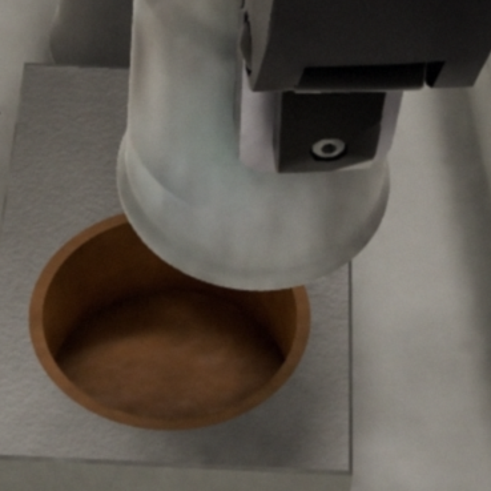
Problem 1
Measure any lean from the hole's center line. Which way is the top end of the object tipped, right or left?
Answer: It's tipped right.
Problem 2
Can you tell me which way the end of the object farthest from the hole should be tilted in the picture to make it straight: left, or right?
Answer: Left
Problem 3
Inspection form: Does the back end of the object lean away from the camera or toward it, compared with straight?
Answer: The back end leans 5° toward the camera.
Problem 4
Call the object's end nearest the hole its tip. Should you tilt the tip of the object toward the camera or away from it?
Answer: toward
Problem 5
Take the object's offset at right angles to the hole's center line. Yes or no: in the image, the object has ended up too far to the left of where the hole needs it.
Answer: No
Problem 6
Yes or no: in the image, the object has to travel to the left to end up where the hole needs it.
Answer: Yes
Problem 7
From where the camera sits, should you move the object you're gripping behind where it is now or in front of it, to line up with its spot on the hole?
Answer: In front
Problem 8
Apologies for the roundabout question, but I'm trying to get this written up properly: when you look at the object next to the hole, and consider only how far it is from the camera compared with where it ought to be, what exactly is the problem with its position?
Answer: It's too far from the camera
